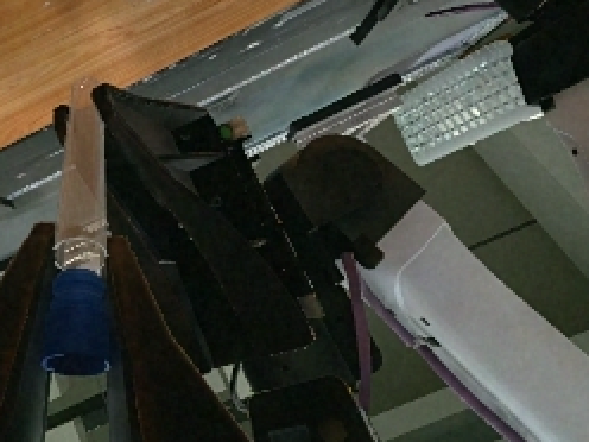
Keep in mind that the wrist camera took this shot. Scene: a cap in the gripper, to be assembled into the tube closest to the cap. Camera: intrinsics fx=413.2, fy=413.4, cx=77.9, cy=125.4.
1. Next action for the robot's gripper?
Tilt the cap's back end 8.6 degrees to the near side, pivoting on its leading end. Shift the cap 2.1 mm to the near side. Then slide it straight in.
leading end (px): (79, 278)
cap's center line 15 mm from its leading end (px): (76, 355)
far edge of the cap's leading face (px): (78, 289)
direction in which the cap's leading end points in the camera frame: [0.04, -0.68, 0.73]
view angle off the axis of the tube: 52.2 degrees
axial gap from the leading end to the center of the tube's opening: 3.9 mm
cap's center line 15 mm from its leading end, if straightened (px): (75, 349)
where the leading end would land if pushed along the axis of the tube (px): (79, 262)
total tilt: 8.6 degrees
